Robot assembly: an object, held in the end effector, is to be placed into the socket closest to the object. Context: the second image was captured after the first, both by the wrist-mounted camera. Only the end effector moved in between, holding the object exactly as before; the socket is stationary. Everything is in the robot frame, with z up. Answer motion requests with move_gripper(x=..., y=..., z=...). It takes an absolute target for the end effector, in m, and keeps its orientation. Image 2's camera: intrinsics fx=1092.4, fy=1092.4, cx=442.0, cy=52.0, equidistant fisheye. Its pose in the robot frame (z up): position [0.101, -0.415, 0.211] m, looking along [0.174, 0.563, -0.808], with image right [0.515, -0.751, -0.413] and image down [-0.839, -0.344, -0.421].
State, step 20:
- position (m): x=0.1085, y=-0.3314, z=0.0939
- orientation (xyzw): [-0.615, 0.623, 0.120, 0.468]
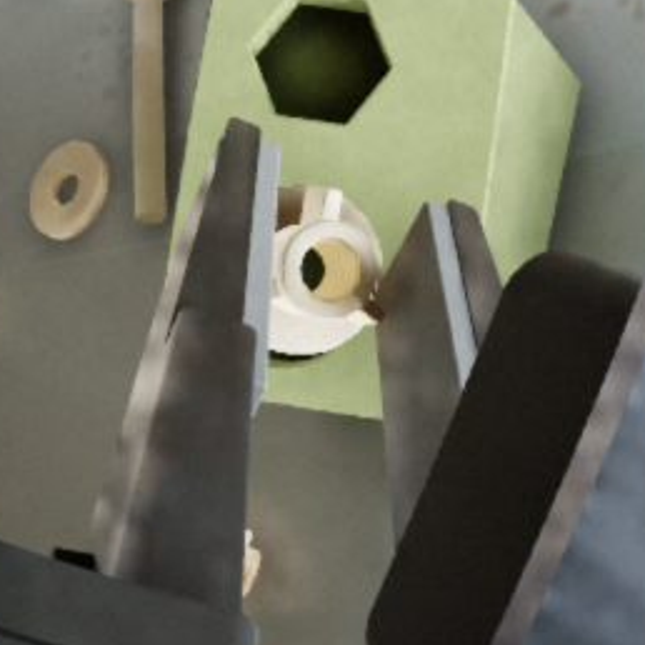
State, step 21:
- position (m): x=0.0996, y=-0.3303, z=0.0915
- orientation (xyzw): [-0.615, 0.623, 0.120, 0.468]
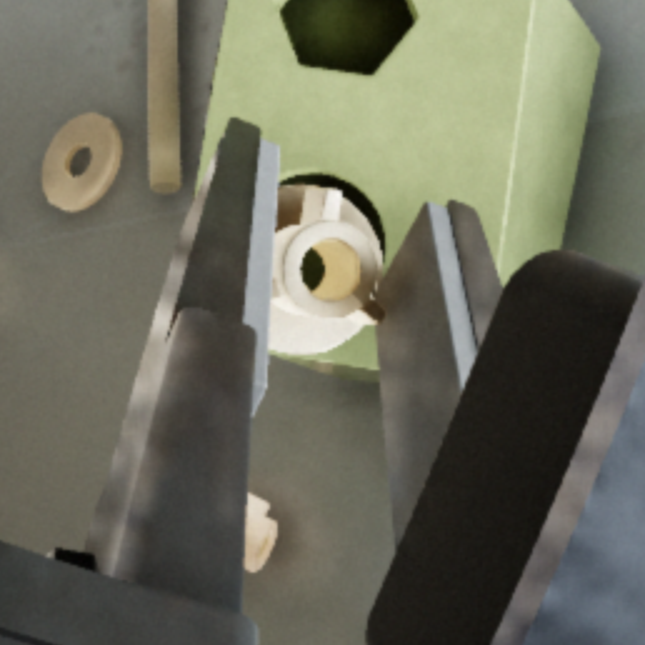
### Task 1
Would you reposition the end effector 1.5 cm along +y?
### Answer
move_gripper(x=0.0996, y=-0.3153, z=0.0915)
